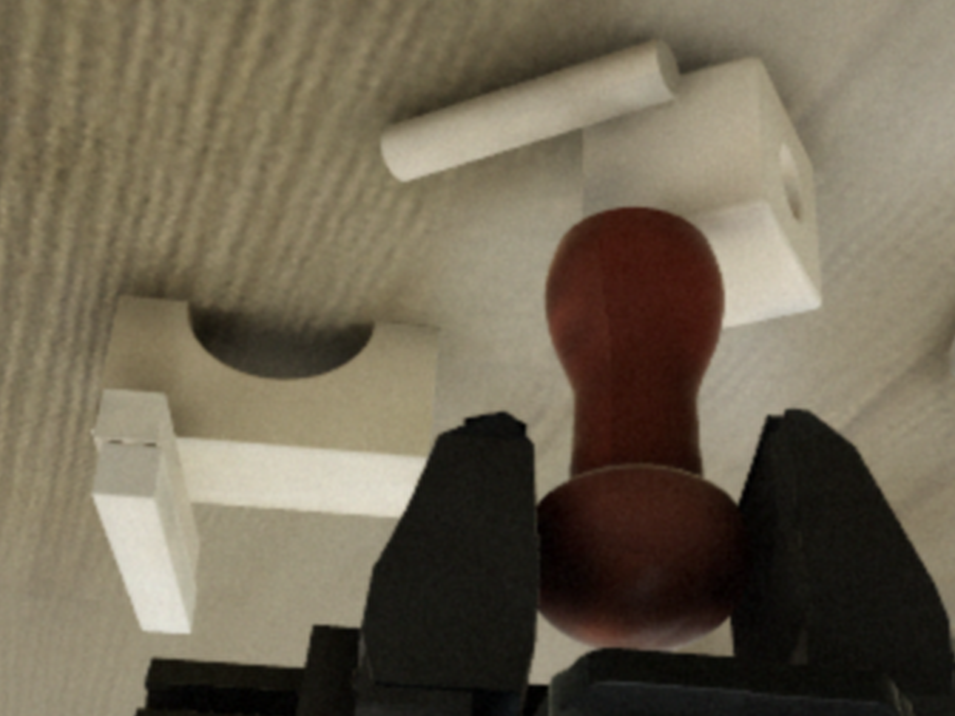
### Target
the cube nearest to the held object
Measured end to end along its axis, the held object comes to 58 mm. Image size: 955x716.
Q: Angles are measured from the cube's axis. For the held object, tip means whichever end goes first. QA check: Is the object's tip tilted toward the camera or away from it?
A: The tip is tilted 8° away from the camera.

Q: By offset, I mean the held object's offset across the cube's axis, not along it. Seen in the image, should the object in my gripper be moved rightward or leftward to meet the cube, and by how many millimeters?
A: Rightward, 10 mm

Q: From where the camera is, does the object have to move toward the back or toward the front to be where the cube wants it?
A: back
